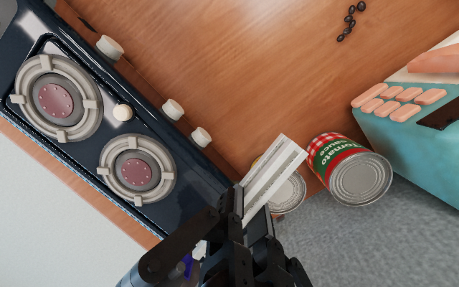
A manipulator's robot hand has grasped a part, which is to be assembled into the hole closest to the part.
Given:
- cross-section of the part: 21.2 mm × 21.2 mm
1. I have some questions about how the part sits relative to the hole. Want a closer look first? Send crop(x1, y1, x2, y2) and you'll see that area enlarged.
crop(130, 187, 230, 287)
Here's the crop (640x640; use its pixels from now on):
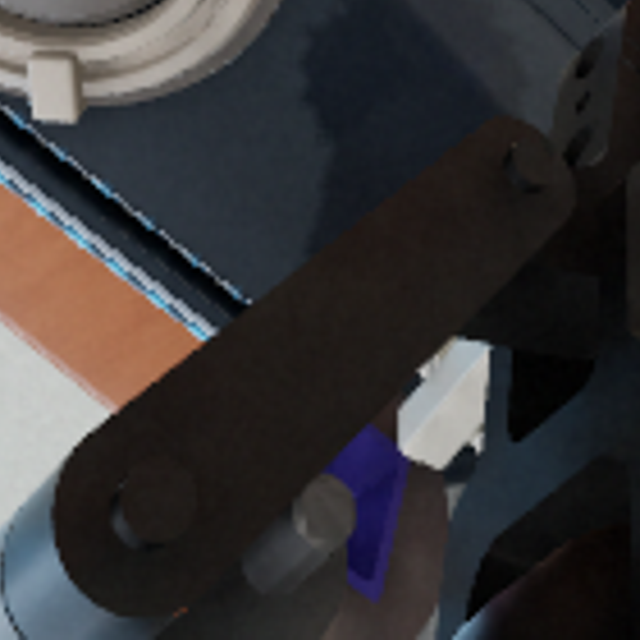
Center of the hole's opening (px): (336, 480)
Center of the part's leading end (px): (457, 414)
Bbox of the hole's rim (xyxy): [263, 382, 400, 585]
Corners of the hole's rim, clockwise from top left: (303, 382), (400, 460), (371, 585), (263, 502)
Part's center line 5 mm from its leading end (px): (477, 390)
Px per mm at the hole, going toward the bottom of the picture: 6.7
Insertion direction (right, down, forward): [-0.73, 0.64, 0.23]
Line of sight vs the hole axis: 49°
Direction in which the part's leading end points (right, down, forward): [-0.61, 0.77, 0.17]
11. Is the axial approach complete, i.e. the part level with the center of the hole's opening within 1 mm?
No
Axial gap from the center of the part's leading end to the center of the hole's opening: 32 mm
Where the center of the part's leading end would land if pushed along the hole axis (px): (312, 522)
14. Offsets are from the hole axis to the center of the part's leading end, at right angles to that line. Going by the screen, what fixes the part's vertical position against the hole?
Bring it higher
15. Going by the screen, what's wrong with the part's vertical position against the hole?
It's low
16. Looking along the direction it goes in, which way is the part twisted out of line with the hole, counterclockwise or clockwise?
It's twisted 11° counterclockwise out of line.
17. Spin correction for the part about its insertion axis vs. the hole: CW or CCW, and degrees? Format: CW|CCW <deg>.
CW 11
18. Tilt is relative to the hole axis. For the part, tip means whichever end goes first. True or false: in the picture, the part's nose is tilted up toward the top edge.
False
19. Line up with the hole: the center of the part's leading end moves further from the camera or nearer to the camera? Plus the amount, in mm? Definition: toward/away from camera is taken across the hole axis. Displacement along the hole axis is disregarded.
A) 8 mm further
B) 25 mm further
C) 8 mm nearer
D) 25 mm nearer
A
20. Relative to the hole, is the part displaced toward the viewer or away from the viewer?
Toward the viewer
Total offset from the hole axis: 9 mm
